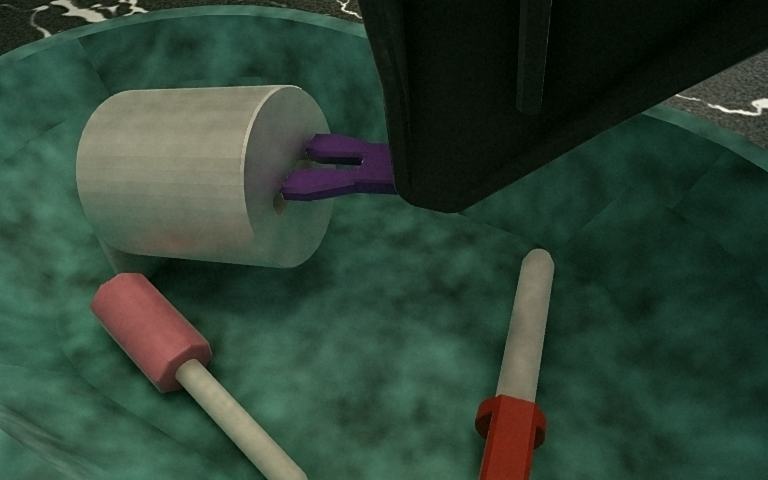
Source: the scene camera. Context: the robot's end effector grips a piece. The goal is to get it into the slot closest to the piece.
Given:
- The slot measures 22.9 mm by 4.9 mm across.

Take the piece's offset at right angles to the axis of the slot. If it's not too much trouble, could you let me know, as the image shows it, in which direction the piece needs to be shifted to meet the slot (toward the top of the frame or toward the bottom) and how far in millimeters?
Toward the bottom of the frame, 2.9 mm
